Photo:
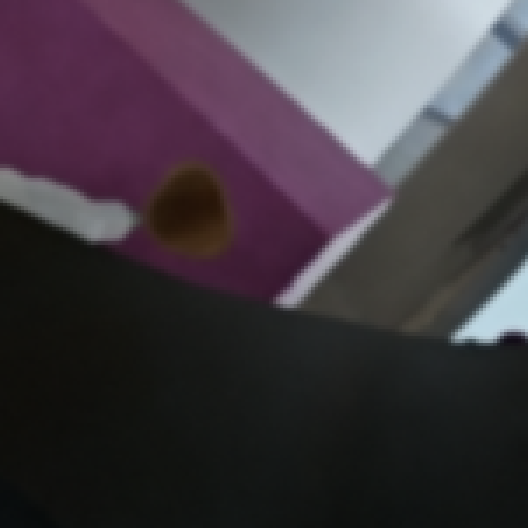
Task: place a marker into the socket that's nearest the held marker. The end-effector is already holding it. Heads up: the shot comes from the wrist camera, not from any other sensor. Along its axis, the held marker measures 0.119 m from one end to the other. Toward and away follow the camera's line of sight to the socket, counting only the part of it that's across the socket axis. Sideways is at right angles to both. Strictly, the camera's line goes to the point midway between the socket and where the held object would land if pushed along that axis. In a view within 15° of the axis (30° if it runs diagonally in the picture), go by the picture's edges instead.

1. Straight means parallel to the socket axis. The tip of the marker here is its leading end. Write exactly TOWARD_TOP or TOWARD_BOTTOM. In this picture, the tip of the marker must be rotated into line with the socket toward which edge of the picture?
TOWARD_TOP

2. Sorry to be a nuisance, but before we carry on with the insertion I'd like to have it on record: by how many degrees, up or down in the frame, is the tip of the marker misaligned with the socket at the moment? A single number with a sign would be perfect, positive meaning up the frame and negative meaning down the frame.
-8°

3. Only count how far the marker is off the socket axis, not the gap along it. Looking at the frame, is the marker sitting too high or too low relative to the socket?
Too high

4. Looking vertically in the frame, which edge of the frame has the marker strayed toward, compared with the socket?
The top edge

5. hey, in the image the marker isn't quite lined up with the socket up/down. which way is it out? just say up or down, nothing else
up

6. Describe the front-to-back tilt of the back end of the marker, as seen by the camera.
Leaning away from the camera

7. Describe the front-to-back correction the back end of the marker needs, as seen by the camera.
Leaning toward the camera
